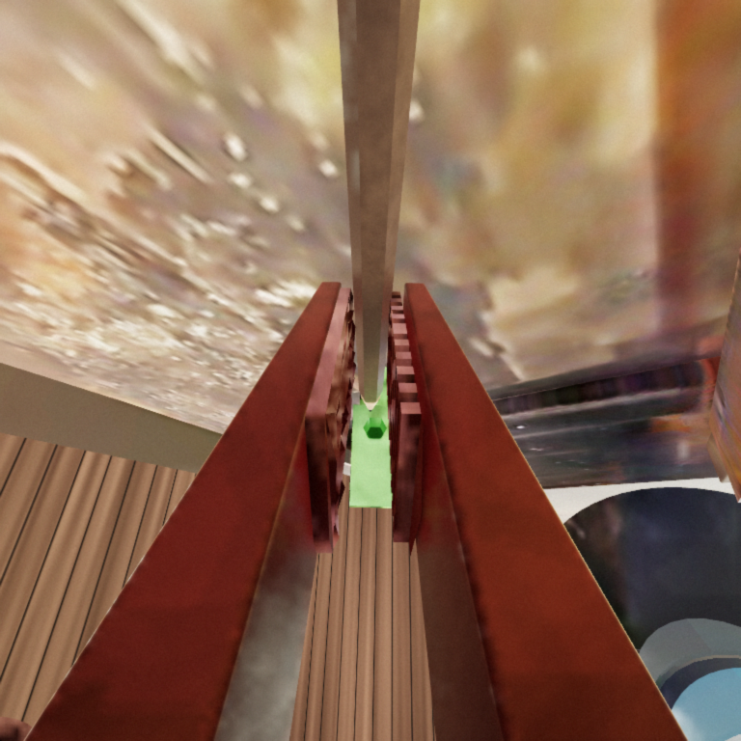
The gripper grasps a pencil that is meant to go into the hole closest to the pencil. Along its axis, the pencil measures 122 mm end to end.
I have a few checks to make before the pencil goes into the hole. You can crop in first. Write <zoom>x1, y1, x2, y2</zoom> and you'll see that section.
<zoom>310, 360, 410, 460</zoom>
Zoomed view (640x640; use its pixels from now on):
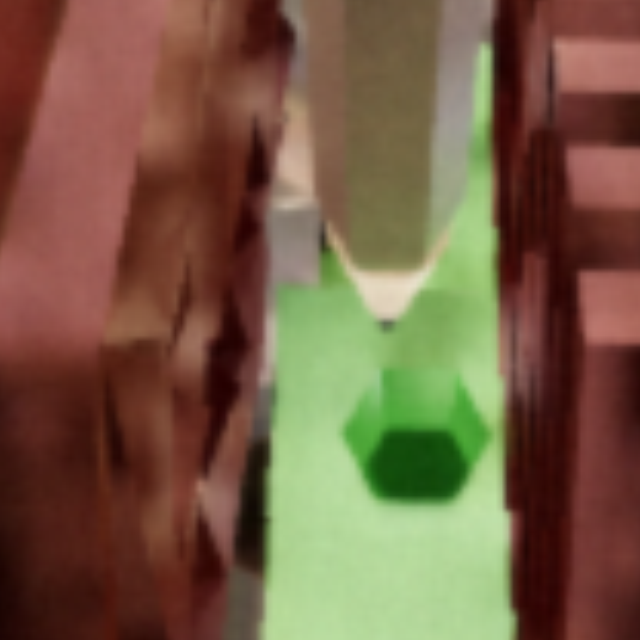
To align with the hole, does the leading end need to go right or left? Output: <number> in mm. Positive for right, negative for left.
1.6
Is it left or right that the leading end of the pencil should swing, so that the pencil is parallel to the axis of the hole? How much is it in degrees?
Right, 1°
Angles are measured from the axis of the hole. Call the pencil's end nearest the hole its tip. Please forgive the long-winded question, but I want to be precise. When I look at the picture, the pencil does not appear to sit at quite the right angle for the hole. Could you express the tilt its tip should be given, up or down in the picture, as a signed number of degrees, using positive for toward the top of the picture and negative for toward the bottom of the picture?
+9°
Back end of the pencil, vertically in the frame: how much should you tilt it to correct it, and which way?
9°, down
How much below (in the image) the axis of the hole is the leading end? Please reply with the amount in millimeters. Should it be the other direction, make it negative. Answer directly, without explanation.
-5.8
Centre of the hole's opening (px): (416, 434)
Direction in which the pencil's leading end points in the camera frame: [-0.01, 0.42, 0.91]
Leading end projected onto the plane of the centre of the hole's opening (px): (387, 328)
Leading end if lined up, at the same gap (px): (416, 433)
